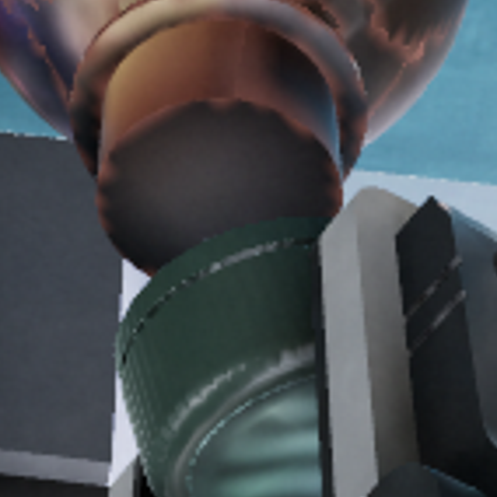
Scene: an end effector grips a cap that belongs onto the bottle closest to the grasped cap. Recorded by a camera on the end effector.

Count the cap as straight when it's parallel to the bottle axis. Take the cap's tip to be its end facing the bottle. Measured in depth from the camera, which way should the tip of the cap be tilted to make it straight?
Away from the camera
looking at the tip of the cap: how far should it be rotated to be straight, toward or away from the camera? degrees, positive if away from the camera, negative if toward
+9.9°
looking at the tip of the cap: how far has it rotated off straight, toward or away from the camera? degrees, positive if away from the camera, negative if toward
-9.9°
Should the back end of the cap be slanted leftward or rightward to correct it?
It should be slanted leftward.
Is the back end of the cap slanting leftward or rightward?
It slants rightward.
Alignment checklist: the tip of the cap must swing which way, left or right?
right
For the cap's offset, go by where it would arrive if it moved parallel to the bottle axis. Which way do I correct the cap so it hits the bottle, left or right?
left
